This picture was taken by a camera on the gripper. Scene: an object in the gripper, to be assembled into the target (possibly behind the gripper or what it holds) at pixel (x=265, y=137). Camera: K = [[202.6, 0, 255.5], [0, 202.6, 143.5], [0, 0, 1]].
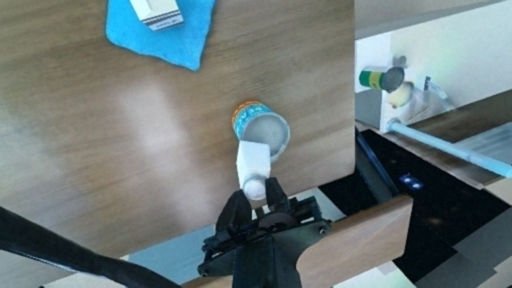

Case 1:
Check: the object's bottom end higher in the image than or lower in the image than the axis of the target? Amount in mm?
Lower, 17.9 mm
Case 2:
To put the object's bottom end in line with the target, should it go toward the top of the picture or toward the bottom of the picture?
Up
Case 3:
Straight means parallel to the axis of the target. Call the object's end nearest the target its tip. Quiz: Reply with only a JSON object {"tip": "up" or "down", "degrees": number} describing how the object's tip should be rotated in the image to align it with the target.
{"tip": "down", "degrees": 2}
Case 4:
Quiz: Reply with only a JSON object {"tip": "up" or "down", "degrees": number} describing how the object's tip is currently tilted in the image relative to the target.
{"tip": "up", "degrees": 2}
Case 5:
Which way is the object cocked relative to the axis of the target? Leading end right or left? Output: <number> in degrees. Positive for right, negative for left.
9
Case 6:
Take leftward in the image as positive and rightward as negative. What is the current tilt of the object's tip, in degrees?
-9°
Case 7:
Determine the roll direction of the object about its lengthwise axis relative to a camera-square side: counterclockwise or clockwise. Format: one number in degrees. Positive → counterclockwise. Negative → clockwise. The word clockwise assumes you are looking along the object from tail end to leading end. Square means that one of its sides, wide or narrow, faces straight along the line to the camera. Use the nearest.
-19
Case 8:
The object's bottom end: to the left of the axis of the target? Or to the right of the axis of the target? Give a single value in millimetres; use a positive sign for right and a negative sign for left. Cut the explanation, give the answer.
-19.7
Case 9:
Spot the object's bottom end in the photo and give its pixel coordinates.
x=252, y=153
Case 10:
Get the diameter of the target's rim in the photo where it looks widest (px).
47 px
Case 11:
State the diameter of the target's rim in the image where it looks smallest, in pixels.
41 px
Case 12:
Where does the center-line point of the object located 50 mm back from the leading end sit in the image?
x=255, y=176
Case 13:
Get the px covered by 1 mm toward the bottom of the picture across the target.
0.7
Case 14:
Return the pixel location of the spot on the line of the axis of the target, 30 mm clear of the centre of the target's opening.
x=273, y=147
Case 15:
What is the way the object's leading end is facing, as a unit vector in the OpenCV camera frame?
[-0.09, -0.44, 0.90]
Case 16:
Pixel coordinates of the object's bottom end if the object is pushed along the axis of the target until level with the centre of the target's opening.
x=251, y=152
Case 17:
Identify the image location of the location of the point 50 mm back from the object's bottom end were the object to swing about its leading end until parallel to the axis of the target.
x=263, y=174
